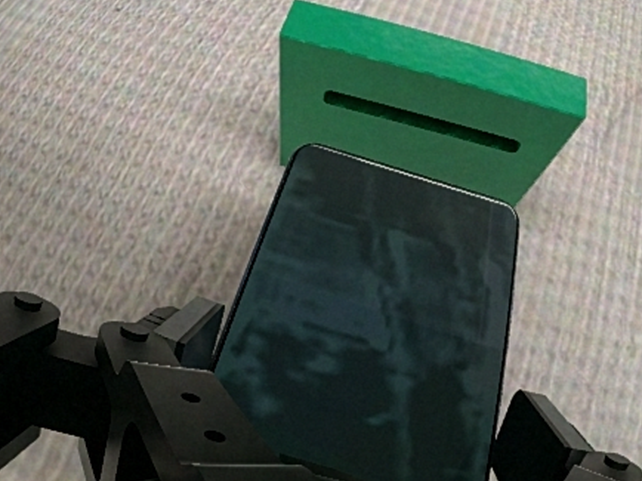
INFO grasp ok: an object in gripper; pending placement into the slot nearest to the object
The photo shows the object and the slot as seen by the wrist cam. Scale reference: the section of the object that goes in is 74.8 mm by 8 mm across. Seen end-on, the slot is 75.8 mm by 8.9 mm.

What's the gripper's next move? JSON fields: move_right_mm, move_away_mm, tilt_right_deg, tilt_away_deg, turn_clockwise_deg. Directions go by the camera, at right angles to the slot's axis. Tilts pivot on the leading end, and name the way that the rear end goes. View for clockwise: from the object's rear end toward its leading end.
{"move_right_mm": 0.0, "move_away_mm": 17.1, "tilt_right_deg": 1, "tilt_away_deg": 9, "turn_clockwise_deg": -2}
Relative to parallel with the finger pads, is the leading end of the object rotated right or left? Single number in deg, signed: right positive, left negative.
0.0
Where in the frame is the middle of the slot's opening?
(422, 121)
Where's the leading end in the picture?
(410, 175)
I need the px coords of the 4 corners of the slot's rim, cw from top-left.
(324, 88), (522, 142), (515, 154), (322, 102)
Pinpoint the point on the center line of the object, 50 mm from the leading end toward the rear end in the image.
(376, 317)
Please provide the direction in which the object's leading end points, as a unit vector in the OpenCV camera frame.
[0.22, -0.75, 0.63]
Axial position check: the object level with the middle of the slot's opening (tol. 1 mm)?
no
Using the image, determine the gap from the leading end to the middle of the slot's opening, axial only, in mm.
33.0 mm
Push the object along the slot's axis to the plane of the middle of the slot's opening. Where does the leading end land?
(428, 94)
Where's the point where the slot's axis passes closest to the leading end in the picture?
(405, 199)
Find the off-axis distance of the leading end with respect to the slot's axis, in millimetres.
17.1 mm
